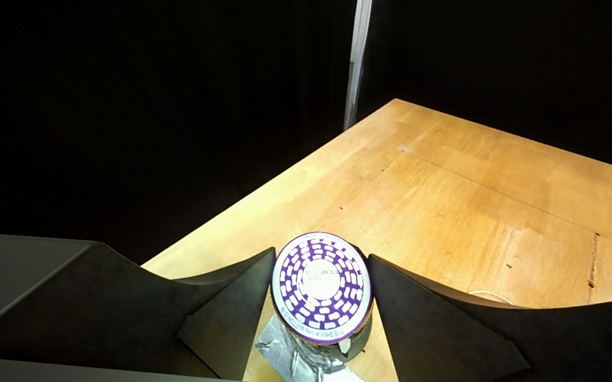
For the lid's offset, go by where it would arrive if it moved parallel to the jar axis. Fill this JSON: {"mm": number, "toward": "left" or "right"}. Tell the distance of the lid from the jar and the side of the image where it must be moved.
{"mm": 10.1, "toward": "right"}

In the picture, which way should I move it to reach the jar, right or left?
right

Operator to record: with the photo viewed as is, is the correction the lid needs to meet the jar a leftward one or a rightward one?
Rightward

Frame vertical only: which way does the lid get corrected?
Toward the top

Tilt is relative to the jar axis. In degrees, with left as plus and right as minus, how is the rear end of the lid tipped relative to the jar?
-6°

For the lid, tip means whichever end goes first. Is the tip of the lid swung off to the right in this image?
No.

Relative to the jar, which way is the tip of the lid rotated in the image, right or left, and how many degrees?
Left, 6 degrees
